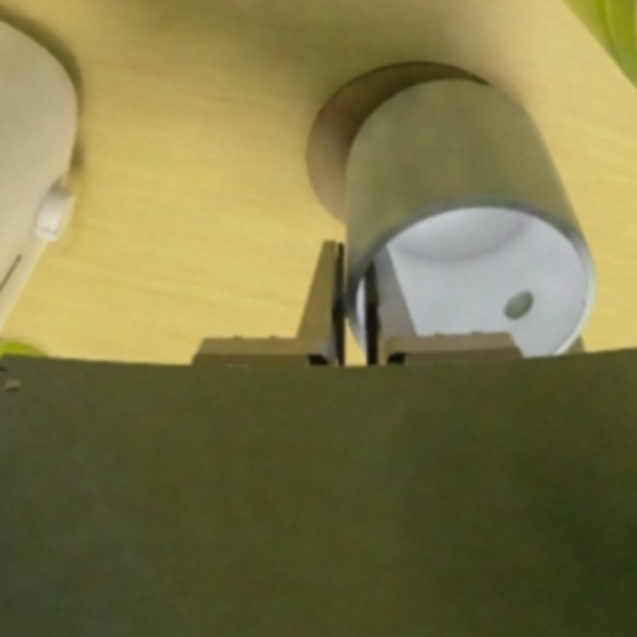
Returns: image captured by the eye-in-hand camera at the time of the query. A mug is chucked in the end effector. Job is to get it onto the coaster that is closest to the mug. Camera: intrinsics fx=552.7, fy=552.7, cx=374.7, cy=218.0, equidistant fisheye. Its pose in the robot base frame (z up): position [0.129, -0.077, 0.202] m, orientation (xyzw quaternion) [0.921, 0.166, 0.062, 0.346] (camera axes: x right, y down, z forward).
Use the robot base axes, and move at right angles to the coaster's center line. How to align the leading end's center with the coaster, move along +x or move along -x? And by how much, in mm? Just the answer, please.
-x, 11.7 mm
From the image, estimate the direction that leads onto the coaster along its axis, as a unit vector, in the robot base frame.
[0.00, 0.00, -1.00]
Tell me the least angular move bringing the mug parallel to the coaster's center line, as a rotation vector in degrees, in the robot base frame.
[9, 5, 0]
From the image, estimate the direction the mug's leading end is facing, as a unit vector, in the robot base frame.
[0.09, -0.15, -0.98]
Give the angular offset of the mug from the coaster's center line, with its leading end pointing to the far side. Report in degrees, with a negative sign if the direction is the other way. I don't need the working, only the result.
10
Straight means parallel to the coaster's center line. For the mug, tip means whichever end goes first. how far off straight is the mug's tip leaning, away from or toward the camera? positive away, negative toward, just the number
+10°
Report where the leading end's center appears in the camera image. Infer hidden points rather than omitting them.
(448, 175)
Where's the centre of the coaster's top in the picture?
(416, 164)
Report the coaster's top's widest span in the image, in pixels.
220 px
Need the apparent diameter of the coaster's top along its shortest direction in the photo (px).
180 px
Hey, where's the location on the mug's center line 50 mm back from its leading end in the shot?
(461, 238)
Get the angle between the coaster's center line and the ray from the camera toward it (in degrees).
36°
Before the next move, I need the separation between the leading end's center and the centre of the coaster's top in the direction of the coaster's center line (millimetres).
11.6 mm
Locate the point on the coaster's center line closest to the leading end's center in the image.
(418, 180)
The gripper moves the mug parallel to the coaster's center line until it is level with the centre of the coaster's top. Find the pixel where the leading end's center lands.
(446, 160)
